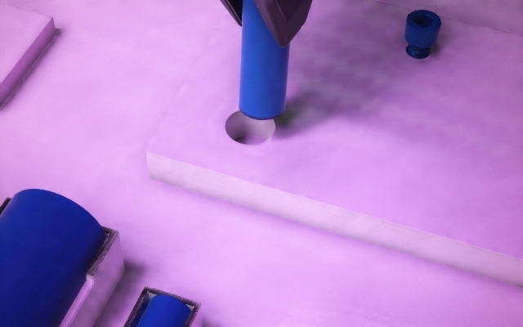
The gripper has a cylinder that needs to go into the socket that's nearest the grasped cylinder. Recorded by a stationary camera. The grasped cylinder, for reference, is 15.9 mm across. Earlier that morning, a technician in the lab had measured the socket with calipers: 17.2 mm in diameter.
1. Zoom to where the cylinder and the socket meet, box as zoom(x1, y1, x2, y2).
zoom(130, 0, 330, 200)
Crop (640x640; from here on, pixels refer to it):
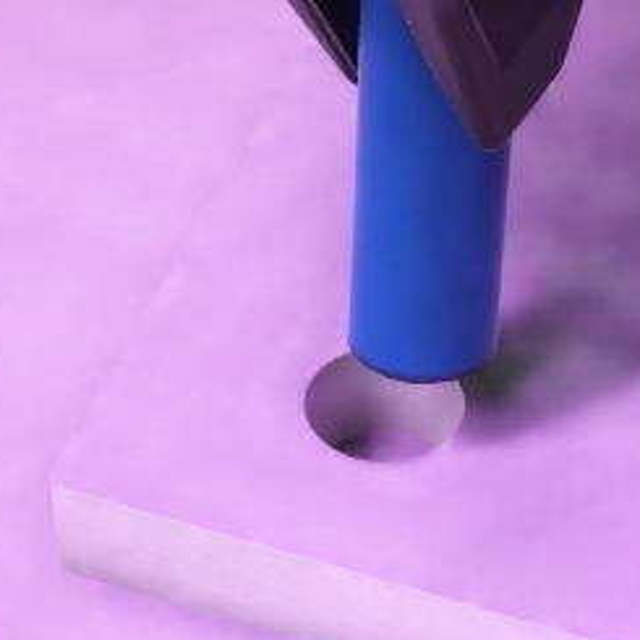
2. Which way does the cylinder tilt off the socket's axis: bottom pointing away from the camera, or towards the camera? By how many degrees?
towards, 11°
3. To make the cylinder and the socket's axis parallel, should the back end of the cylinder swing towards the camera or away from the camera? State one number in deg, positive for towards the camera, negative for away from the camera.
+11
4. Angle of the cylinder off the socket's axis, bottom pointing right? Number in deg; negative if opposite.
-2
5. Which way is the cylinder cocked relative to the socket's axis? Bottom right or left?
left
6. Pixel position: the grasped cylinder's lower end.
(421, 344)
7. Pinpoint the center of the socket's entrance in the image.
(384, 402)
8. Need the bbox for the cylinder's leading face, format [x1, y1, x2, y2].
[347, 302, 496, 387]
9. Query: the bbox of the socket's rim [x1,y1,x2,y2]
[305, 346, 462, 460]
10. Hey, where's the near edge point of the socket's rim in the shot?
(383, 461)
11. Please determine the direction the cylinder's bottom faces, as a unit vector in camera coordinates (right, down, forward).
[-0.05, 0.79, 0.61]
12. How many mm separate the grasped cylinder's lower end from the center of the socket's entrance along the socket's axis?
9 mm
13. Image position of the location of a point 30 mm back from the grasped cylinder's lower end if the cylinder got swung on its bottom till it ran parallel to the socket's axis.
(425, 131)
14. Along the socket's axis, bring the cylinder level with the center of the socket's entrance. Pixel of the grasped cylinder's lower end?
(420, 404)
